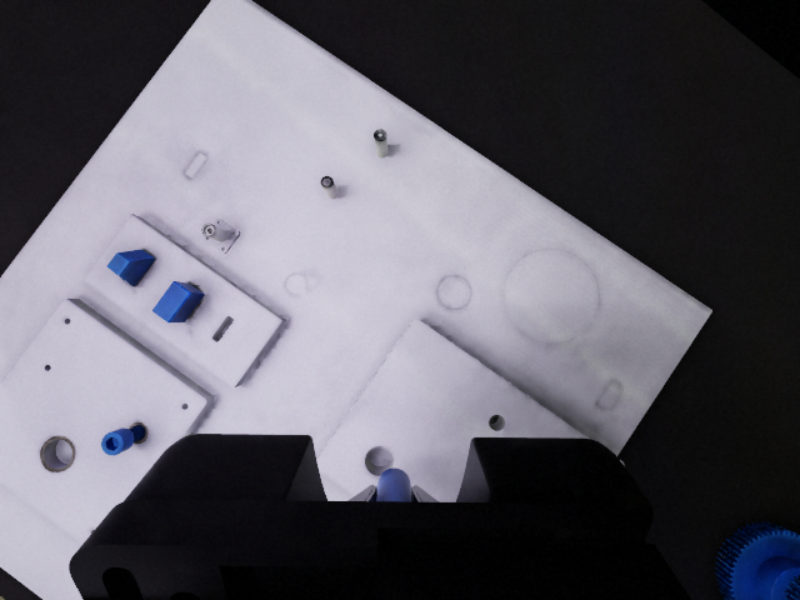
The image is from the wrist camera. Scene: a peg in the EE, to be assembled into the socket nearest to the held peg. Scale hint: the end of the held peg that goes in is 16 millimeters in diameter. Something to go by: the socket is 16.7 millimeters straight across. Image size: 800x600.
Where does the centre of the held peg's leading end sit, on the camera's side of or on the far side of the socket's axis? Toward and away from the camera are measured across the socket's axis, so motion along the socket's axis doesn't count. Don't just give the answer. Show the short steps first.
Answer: Leading end at x=394, y=485, socket at x=379, y=461
Gap along the axis ≈ 36.2 mm
Pushed straight in, it lands at x=395, y=455
Its miss has a component of 7.0 px towards the camera
Scale that way ≈ 1.75 px/mm
Offset = 7.0 / 1.75 = 4.0 mm
=> camera's side

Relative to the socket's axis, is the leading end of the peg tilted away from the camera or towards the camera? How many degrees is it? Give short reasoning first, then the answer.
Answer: If it were straight, the peg would be seen about 25° from end-on
It's seen about 19° from end-on
Its back end leans 25 - 19 = 6° towards the camera, so its leading end points away from the camera
=> away, 6°
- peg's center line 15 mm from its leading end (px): x=393, y=497
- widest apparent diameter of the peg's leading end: 36 px
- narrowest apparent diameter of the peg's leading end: 33 px
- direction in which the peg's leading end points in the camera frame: [-0.01, 0.15, 0.99]
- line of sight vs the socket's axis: 22°
